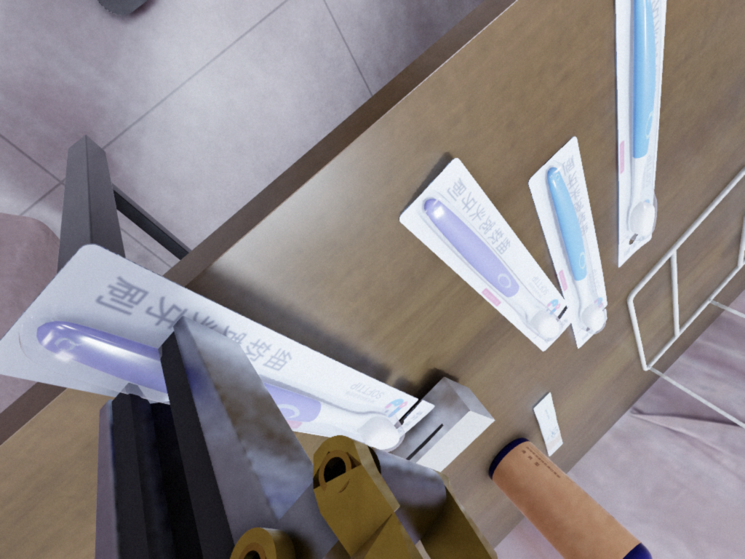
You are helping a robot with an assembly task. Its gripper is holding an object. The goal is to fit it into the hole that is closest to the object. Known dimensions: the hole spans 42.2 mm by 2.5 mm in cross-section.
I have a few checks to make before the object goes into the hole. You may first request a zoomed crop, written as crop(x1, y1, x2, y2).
crop(170, 219, 510, 559)
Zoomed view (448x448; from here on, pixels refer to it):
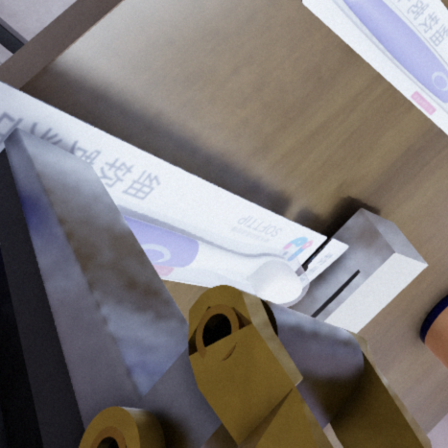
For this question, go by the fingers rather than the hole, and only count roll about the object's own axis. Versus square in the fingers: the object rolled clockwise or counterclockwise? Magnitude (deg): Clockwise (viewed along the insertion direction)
7.6° clockwise
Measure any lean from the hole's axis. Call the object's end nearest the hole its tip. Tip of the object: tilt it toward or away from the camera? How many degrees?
Toward, 9.3°
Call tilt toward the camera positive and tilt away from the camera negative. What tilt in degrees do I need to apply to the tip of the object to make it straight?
+9.3°
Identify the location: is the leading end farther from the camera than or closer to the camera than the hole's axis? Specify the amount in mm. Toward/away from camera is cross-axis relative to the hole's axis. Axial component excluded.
6.7 mm farther
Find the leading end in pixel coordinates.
(319, 272)
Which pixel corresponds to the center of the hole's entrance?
(330, 299)
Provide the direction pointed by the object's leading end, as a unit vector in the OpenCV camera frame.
[0.48, 0.40, 0.78]
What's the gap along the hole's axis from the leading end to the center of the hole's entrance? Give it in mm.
3.4 mm
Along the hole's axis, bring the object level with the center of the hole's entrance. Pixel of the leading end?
(323, 273)
